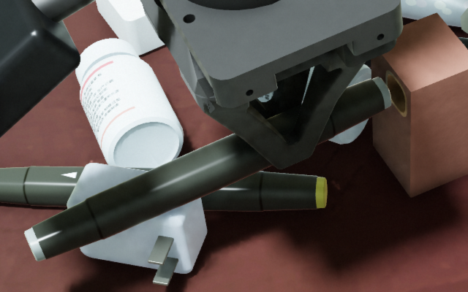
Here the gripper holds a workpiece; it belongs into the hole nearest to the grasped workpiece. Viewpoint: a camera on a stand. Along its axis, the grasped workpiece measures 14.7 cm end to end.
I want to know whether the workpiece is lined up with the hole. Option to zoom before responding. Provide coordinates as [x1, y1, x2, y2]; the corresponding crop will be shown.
[330, 50, 430, 150]
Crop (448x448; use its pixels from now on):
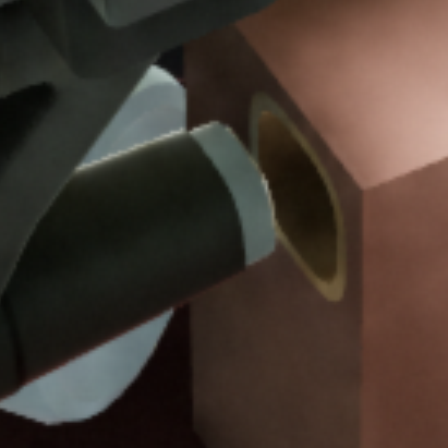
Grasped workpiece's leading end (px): (249, 185)
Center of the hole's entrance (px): (297, 197)
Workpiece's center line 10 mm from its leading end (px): (145, 230)
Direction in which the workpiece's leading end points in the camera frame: [0.91, -0.40, 0.14]
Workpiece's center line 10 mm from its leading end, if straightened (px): (145, 226)
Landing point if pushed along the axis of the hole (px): (279, 172)

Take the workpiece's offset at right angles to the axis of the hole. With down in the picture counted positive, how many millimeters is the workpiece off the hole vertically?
-2.5 mm

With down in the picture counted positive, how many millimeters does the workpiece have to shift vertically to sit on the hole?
2.5 mm

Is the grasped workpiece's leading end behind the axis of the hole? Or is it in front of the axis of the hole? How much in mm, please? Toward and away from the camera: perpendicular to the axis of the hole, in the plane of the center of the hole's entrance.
1.9 mm behind

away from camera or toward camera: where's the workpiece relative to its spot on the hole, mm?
away from camera, 1.9 mm
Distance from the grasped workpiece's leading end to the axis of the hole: 3.1 mm
